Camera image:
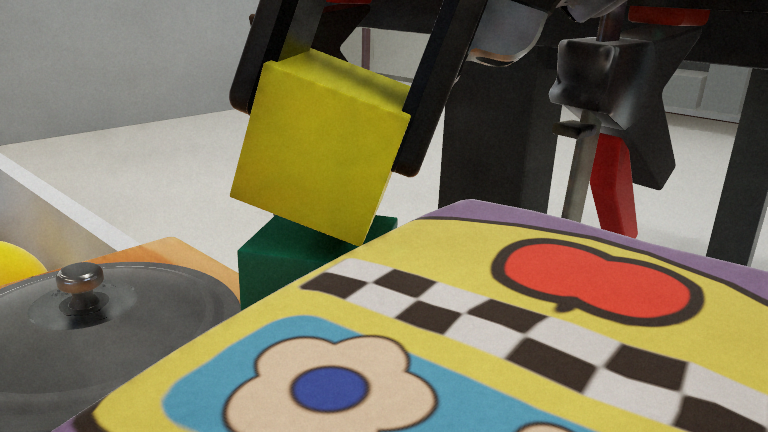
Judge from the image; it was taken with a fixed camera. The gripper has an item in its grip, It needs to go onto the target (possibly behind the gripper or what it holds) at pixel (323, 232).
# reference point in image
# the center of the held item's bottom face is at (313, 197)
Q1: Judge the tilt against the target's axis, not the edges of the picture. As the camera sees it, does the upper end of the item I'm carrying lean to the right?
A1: Yes
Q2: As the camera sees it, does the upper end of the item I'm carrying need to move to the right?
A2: No
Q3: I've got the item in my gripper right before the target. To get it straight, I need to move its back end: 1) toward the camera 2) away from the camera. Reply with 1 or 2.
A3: 2
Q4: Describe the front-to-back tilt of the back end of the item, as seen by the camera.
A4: Leaning toward the camera
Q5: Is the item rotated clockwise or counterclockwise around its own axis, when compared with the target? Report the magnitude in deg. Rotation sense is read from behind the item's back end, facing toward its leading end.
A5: 4° counterclockwise
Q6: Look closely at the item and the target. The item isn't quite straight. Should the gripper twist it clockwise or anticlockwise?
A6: clockwise
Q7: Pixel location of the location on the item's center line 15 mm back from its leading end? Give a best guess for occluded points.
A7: (333, 137)
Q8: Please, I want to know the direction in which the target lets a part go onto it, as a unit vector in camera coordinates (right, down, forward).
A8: [-0.04, 0.93, 0.37]
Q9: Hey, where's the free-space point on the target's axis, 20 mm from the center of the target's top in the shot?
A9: (323, 147)
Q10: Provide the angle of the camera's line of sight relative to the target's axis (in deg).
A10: 67
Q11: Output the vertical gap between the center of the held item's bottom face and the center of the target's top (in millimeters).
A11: 8.0
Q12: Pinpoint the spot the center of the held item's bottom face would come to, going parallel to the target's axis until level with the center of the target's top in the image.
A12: (313, 230)
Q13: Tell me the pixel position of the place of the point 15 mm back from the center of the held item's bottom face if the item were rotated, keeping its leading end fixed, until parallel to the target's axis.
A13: (312, 132)
